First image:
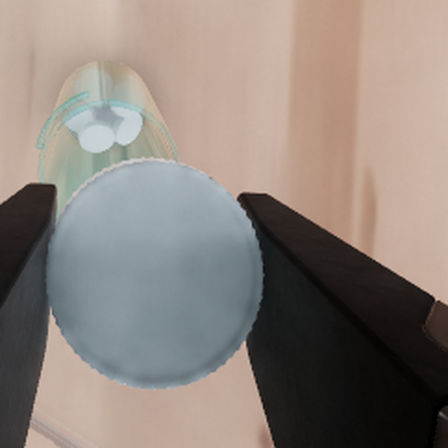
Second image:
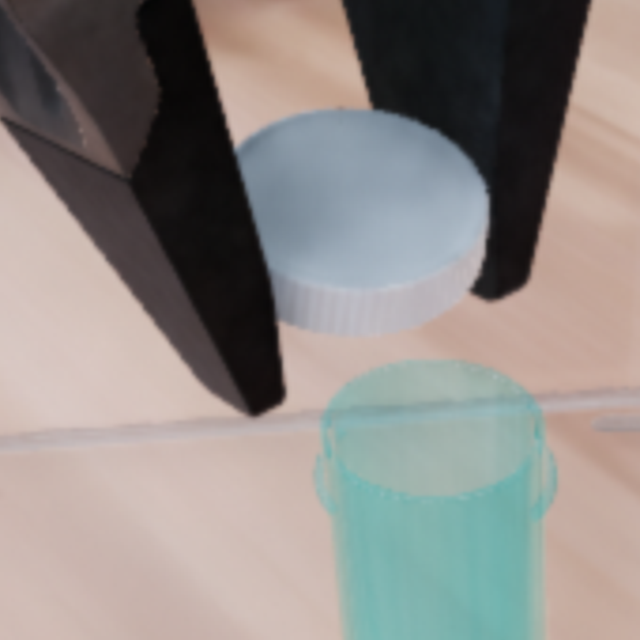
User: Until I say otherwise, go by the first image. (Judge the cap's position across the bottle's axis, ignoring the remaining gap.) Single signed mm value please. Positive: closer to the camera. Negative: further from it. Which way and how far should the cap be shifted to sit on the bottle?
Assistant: 6.1

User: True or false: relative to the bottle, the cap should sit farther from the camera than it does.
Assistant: False

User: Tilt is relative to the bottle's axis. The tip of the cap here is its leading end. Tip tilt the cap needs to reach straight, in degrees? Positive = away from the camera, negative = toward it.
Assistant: -11°

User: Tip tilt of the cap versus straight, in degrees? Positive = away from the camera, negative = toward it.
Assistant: +11°

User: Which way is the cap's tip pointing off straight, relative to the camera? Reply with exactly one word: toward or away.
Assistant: away

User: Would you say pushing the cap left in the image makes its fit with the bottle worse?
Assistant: No

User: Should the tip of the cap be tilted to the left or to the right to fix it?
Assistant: The tip should be tilted to the right.

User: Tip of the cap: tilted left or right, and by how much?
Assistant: Left by 2°

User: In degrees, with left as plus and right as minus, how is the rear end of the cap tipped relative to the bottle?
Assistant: -2°
